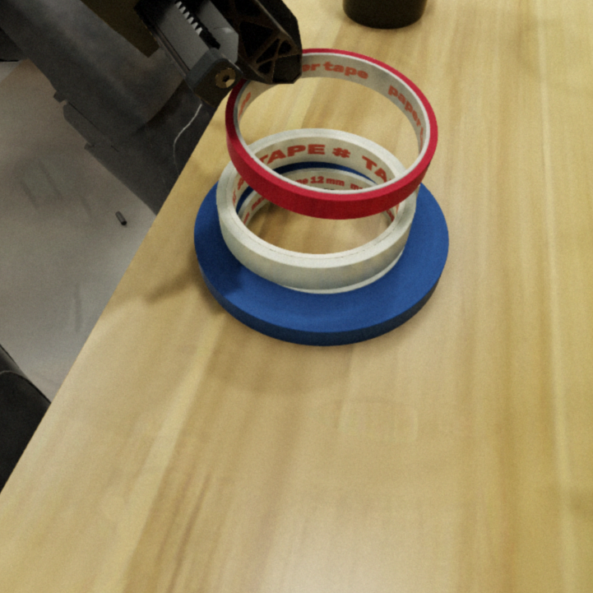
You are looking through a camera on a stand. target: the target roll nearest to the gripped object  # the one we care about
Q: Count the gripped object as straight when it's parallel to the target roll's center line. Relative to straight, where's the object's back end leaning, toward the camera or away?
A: It's leaning toward the camera.
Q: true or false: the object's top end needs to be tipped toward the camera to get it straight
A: false
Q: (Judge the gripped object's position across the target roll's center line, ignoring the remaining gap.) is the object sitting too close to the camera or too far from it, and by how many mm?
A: too far from the camera, 5.8 mm
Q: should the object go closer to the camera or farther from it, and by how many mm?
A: closer to the camera, 5.8 mm
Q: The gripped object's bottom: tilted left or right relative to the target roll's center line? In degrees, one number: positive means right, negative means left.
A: -5
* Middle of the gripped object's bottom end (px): (328, 138)
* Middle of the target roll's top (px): (318, 189)
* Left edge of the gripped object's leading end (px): (227, 127)
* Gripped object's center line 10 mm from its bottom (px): (332, 119)
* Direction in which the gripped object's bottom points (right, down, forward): [-0.07, 0.48, 0.87]
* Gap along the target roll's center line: 23.2 mm
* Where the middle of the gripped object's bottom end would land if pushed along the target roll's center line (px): (325, 180)
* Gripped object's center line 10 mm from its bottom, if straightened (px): (330, 117)
